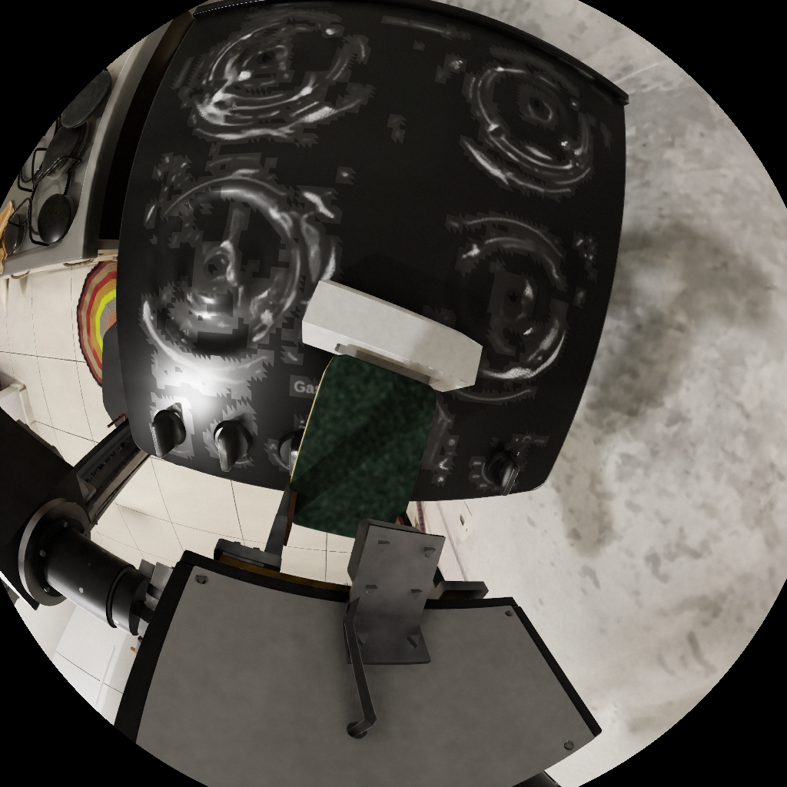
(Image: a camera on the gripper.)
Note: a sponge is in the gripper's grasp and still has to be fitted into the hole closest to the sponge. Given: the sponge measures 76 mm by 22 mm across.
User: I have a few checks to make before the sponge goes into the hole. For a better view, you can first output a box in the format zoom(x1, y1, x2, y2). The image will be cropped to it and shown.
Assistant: zoom(180, 280, 470, 570)
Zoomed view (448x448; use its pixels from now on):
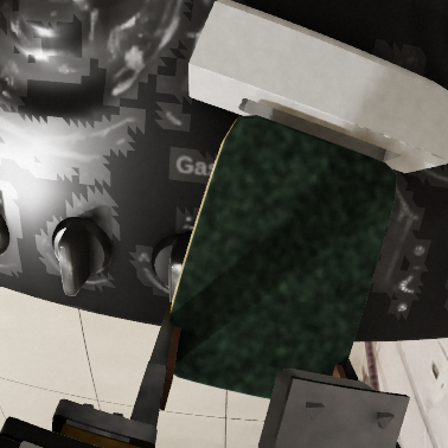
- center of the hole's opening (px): (319, 131)
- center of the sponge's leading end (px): (317, 141)
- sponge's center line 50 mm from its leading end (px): (283, 254)
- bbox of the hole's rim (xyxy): [237, 97, 403, 161]
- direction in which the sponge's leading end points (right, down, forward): [0.28, -0.94, 0.17]
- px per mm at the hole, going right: 2.2
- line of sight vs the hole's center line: 75°
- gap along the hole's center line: 7.8 mm
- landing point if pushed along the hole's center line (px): (322, 124)

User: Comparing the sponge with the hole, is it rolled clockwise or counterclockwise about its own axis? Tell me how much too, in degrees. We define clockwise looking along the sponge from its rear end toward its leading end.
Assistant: clockwise, 1°

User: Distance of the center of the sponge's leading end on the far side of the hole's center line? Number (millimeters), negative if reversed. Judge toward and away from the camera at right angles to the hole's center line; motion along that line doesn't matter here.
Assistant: -14.2

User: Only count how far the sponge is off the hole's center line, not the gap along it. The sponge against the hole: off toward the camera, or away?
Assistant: toward the camera

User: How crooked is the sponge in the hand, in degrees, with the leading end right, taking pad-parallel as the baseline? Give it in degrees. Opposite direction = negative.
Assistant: 0
